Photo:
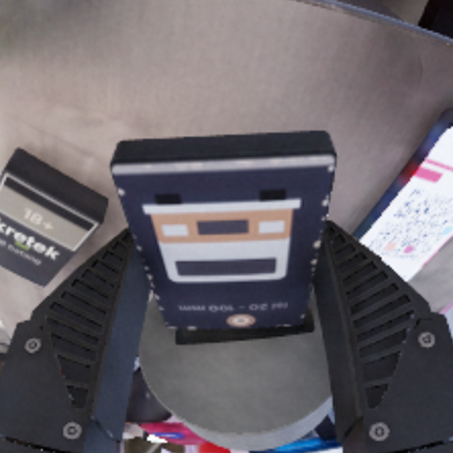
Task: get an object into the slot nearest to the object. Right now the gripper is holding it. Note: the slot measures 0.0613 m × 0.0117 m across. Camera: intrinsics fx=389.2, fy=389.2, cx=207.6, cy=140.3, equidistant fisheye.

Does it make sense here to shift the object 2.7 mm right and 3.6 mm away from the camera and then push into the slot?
Not yet. That move goes the wrong way. Swing the object's tail end 5.5° left, pivoting on its leading end. Move the object 2.7 mm right and 3.6 mm toward the camera. Then push it straight in.
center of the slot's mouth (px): (243, 328)
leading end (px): (234, 320)
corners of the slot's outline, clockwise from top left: (176, 322), (311, 308), (315, 331), (174, 345)
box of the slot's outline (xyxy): [174, 308, 315, 345]
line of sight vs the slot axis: 26.3°
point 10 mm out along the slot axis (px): (241, 318)
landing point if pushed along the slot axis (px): (235, 323)
